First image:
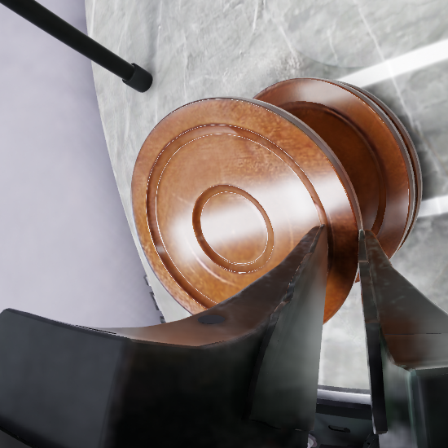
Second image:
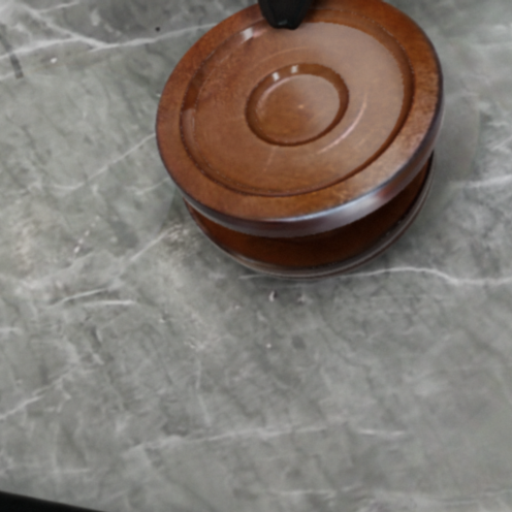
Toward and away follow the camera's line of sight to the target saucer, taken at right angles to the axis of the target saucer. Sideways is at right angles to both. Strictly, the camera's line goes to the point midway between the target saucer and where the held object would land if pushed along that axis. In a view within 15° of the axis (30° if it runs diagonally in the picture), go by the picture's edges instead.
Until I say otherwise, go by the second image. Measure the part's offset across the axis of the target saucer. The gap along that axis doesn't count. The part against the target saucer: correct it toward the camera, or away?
away
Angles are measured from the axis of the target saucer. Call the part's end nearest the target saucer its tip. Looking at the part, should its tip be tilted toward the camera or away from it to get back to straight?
away
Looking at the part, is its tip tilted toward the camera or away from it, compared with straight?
toward
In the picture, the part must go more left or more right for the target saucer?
More left
